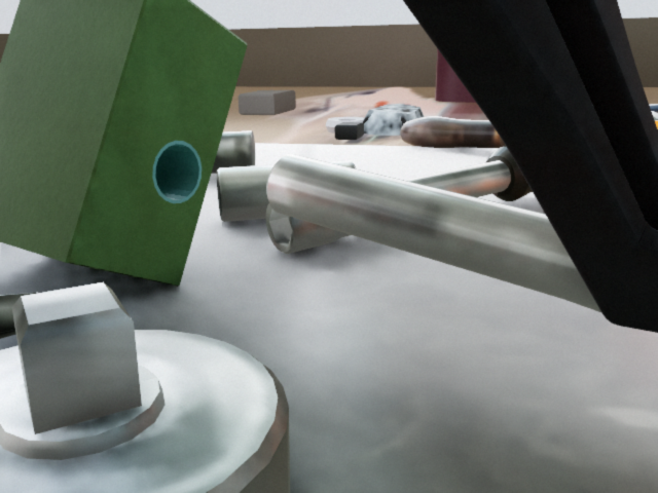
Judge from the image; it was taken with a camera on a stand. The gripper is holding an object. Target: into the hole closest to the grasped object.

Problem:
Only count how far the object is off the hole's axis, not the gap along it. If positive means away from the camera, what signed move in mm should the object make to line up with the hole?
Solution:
+8.3 mm

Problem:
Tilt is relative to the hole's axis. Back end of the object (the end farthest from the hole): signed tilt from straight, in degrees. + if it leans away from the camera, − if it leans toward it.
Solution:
3°

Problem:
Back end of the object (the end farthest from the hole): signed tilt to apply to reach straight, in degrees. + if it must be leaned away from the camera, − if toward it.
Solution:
-3°

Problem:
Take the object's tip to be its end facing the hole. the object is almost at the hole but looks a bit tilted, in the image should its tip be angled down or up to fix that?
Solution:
its tip should be angled down.

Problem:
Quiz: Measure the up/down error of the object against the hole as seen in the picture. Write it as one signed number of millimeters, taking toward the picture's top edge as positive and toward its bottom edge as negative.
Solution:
+1.1 mm

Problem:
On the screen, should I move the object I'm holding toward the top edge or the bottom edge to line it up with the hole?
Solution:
bottom
